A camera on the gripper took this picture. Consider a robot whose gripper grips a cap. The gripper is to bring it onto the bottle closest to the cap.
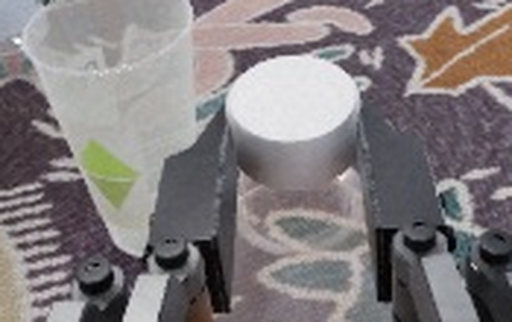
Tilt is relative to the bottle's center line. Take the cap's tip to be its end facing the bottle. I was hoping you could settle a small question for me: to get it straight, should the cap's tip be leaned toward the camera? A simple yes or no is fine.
Yes
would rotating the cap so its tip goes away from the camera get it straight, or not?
no
